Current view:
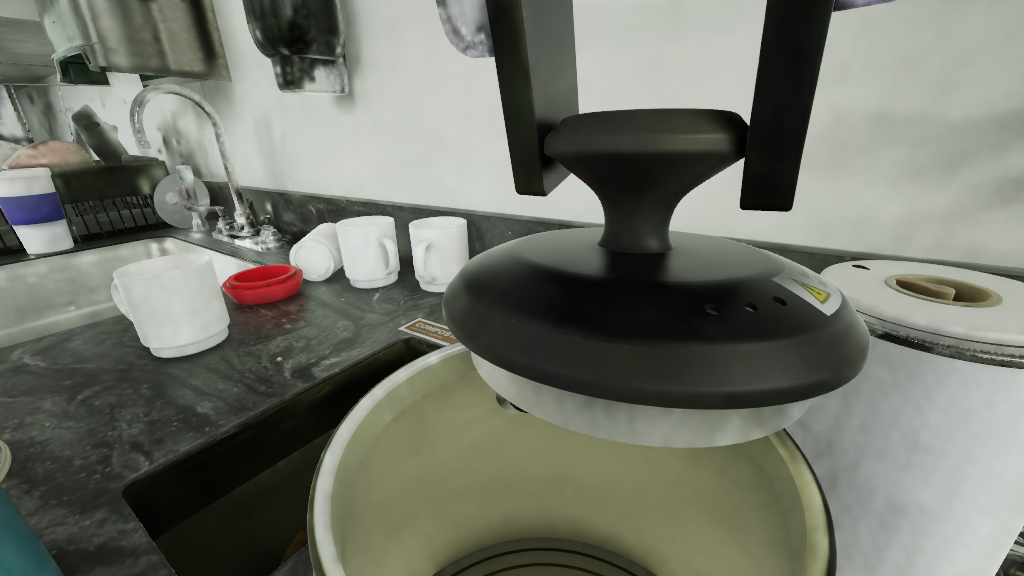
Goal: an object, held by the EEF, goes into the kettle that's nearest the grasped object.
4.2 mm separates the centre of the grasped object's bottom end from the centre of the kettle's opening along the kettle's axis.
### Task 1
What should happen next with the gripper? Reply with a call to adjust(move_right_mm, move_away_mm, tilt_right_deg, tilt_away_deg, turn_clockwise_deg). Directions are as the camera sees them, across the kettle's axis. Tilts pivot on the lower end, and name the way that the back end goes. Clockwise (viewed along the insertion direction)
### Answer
adjust(-12.9, -25.2, -1, -4, 0)
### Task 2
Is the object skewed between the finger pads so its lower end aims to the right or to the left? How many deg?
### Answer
right, 0.4°
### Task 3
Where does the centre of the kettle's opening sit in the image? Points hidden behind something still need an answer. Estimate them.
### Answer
[555, 429]
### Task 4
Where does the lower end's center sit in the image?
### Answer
[625, 345]
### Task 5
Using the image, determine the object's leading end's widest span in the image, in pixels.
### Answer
344 px
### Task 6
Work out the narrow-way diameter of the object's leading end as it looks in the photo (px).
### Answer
148 px
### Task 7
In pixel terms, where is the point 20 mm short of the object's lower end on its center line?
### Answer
[633, 258]
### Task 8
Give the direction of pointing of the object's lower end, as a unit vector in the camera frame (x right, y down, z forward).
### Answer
[0.00, 0.95, 0.31]
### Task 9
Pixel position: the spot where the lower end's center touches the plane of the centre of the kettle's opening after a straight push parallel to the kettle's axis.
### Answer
[624, 361]
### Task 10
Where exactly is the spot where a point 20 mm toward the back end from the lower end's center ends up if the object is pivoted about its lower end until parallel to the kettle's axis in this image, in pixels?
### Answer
[631, 260]
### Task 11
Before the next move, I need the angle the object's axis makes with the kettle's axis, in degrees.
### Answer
3.7°
